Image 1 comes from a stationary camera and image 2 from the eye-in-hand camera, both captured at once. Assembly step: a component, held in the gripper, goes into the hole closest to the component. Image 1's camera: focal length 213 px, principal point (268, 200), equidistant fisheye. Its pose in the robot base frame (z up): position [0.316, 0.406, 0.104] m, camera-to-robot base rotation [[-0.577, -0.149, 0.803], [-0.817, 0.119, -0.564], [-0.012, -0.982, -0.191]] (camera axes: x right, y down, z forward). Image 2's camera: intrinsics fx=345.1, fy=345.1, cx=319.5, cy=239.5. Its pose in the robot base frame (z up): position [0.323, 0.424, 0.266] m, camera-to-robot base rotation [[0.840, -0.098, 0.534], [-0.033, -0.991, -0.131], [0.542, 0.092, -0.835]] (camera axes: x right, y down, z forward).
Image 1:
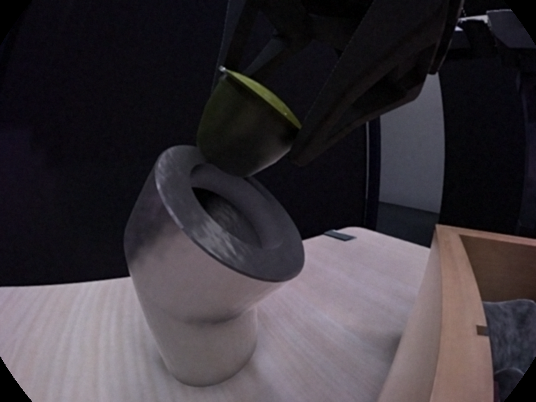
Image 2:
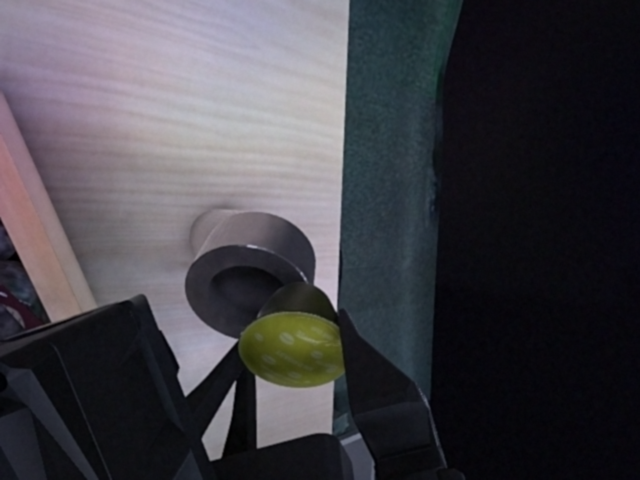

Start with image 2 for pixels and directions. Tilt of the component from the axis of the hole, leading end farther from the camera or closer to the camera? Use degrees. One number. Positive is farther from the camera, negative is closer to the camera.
-1
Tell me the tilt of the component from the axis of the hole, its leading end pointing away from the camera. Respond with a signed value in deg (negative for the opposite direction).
-1
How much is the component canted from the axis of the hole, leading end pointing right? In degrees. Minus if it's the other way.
-1
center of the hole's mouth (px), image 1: (240, 201)
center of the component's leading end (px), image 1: (220, 159)
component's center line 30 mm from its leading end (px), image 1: (260, 110)
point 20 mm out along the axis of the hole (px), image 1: (274, 163)
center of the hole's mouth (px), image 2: (248, 298)
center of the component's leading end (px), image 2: (301, 301)
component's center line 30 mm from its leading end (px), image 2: (296, 345)
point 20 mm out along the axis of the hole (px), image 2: (239, 325)
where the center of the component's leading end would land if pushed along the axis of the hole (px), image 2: (301, 300)
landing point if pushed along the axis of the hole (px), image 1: (220, 159)
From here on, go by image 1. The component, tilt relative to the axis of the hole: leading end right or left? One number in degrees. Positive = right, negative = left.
0
